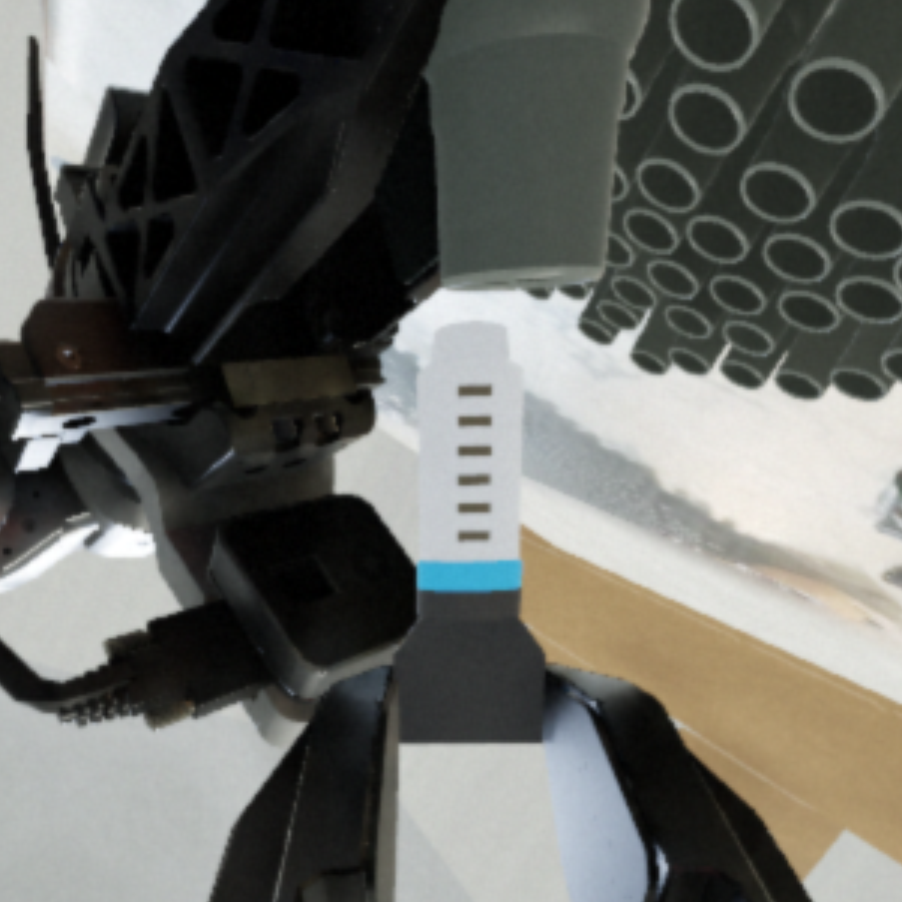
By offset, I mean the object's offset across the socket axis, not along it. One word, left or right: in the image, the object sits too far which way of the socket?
left
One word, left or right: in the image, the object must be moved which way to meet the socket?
right
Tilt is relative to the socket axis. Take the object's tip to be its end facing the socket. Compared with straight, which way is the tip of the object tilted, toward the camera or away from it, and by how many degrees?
Away from the camera, 14°
